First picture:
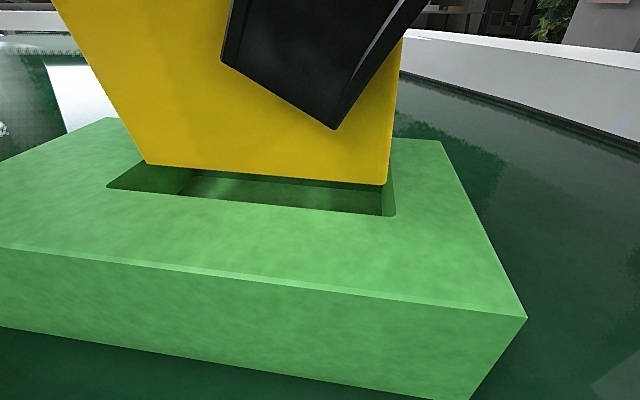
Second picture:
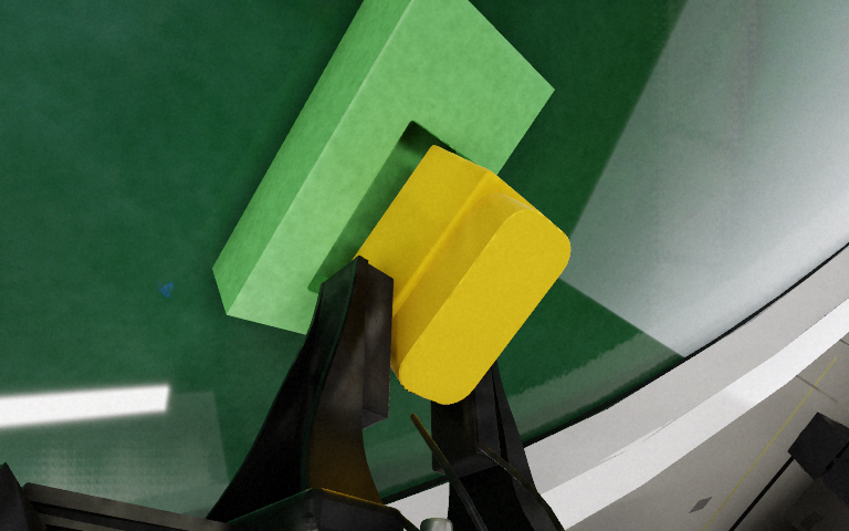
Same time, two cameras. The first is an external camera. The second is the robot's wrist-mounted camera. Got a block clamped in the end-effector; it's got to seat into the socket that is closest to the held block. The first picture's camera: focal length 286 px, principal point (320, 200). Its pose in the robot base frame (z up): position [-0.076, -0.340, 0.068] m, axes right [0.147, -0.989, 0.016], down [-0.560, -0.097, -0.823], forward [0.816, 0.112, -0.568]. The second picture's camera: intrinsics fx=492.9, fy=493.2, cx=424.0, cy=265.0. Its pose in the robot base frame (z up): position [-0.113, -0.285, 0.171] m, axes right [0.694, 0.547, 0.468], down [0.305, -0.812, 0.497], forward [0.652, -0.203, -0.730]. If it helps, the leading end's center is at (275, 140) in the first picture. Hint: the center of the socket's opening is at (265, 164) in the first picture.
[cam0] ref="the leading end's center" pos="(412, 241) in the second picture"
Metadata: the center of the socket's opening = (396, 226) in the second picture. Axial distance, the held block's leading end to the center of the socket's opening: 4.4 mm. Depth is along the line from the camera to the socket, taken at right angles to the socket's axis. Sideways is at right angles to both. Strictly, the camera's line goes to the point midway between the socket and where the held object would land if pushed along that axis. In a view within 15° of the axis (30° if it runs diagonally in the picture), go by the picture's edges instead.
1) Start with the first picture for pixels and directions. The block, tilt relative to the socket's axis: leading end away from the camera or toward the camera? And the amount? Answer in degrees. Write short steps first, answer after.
If it were straight, the block would be seen about 67° from end-on
It's seen about 60° from end-on
Its rear end leans 67 - 60 = 7° toward the camera, so its leading end points away from the camera
So: away, 7°
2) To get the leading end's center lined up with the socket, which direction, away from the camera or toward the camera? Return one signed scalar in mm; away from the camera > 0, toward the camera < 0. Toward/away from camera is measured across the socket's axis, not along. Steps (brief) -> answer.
The first picture: leading end at (275, 140), socket at (265, 164)
The second picture: leading end at (412, 241), socket at (396, 226)
Let g be the gap along the axis, d the offset away from the first picture's camera, and s the offset to the right in the first picture
s ≈ 3.2 mm
In the first picture it looks 6.5 mm out along the axis: 0.89 g + 0.46 d - 0.01 s = 6.5
In the second picture it looks 0.6 mm across the axis (right is positive): 0.57 d - 0.82 s = 0.6
Solving: g = 4.4 mm, d = 5.7 mm
So: -5.7
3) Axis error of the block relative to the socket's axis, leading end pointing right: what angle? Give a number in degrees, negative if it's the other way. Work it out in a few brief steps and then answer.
Leading end at (275, 140)
10 mm back along its center line: (268, 107)
If it were straight, that would be at (272, 104)
The difference has a component of 4.2 px left
At about 3.88 px/mm, that's 4.2 / 3.88 = 1.1 mm
Its rear end leans asin(1.1 / 10) = 6° that way, so its leading end points right
So: +6
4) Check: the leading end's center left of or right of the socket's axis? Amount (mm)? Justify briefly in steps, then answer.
Leading end at (275, 140), socket at (265, 164)
Gap along the axis ≈ 4.4 mm
Pushed straight in, it lands at (276, 154)
Its miss has a component of 11.6 px right
Scale that way ≈ 3.59 px/mm
Offset = 11.6 / 3.59 = 3.2 mm
So: right, 3.2 mm
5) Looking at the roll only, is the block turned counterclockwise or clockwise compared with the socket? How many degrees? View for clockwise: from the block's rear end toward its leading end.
clockwise, 5°
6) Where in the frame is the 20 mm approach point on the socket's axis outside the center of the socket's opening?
(257, 88)
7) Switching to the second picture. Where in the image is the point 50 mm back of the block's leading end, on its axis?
(479, 305)
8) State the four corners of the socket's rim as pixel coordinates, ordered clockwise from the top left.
(411, 118), (481, 167), (383, 314), (305, 289)
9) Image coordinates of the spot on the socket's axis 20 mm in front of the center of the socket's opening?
(422, 253)
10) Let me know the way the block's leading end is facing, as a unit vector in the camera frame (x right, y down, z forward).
[-0.39, -0.39, 0.83]
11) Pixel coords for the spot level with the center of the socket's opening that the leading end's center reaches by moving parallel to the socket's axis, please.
(407, 236)
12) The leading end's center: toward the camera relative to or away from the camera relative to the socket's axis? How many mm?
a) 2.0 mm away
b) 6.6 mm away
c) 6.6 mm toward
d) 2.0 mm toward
b
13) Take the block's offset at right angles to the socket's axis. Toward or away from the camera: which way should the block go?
Toward the camera
